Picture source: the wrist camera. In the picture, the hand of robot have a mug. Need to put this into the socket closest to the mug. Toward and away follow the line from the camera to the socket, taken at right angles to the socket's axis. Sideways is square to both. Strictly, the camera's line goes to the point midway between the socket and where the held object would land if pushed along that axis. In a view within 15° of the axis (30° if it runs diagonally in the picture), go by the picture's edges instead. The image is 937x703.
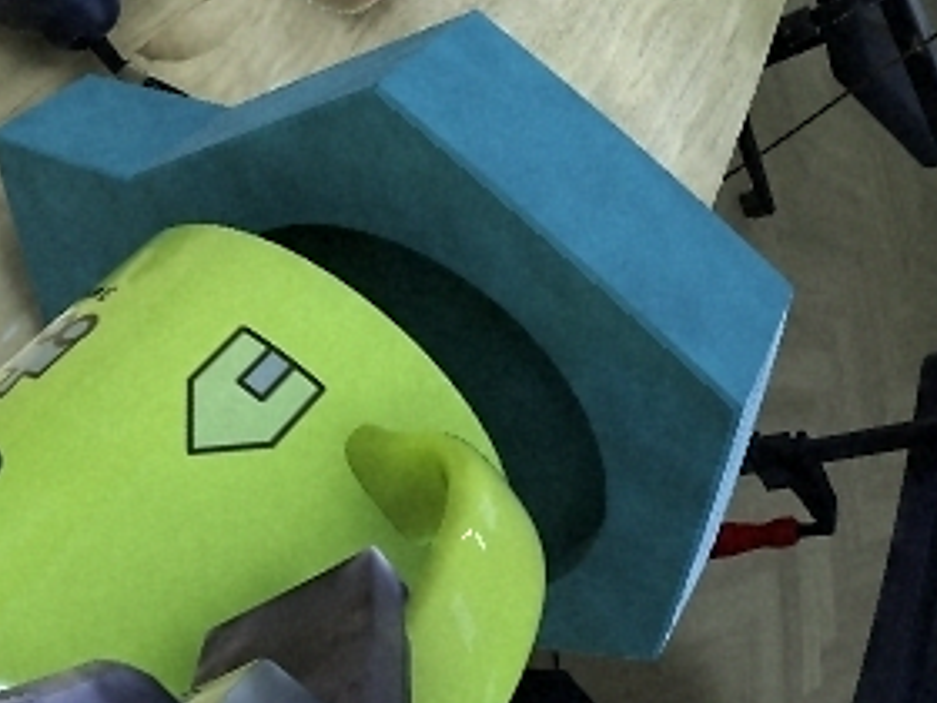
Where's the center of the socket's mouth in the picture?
(387, 428)

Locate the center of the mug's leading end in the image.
(312, 413)

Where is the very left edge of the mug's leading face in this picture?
(140, 259)

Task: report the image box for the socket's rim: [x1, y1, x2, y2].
[205, 224, 604, 592]

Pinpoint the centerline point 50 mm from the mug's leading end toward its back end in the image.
(120, 618)

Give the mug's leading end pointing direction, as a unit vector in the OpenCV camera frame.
[0.62, -0.59, 0.52]

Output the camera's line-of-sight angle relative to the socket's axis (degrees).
55°

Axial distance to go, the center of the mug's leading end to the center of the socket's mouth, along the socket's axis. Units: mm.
12.1 mm

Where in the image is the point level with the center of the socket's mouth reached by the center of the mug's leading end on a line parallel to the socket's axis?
(349, 373)

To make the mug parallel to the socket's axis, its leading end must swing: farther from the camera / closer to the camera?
Farther

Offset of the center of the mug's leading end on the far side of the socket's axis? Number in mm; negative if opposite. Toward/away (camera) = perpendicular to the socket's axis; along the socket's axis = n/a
-5.1

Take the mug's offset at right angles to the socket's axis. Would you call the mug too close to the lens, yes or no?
Yes
